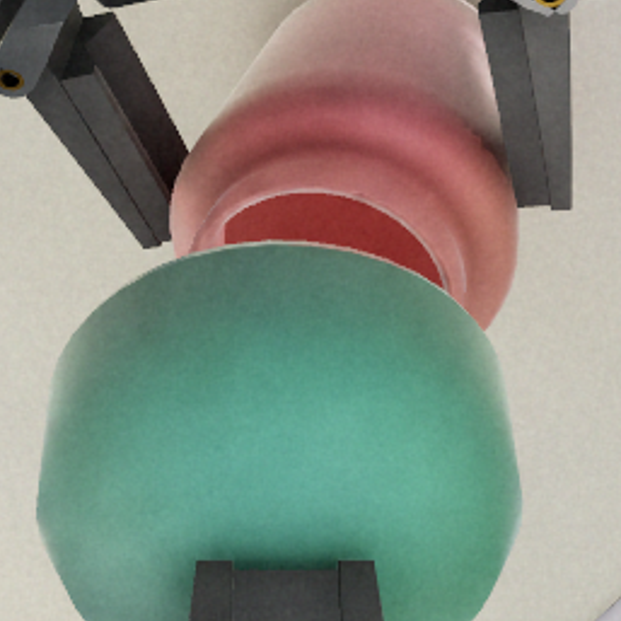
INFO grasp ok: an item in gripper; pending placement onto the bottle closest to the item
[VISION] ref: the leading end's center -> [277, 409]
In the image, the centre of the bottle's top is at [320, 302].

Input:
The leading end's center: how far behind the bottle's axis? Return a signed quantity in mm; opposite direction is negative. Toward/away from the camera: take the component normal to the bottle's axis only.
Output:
-9
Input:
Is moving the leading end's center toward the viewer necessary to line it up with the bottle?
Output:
no
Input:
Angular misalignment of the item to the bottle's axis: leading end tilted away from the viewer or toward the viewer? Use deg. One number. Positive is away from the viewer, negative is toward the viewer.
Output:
-4
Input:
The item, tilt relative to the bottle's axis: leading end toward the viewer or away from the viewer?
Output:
toward
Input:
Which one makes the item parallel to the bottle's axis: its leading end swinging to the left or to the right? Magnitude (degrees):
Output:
right, 14°
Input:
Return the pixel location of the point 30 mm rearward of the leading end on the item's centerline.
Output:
[280, 558]
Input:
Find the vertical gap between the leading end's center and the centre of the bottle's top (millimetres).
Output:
47 mm
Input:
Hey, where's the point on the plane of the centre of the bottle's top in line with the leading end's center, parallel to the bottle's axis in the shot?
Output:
[327, 265]
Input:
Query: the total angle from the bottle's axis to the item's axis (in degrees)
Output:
15°
